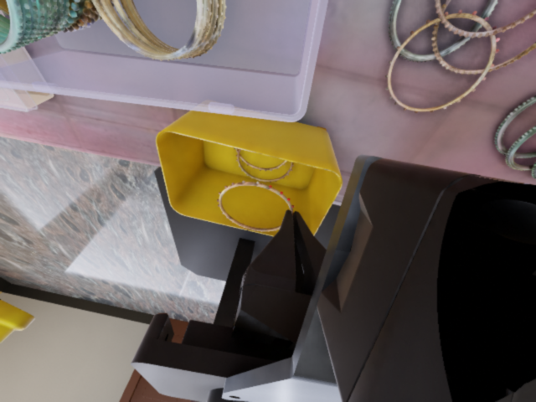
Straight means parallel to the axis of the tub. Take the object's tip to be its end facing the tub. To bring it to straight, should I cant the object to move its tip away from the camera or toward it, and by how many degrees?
Tip away from the camera, 5.4°

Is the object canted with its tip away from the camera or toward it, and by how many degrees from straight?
Tip toward the camera, 5.4°

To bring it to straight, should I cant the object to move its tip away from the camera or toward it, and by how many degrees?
Tip away from the camera, 5.4°

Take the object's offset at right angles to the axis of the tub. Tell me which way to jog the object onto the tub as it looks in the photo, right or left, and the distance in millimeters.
Left, 10.4 millimeters

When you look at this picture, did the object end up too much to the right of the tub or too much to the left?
right

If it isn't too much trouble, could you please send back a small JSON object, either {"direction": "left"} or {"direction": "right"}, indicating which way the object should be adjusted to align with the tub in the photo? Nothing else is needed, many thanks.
{"direction": "left"}
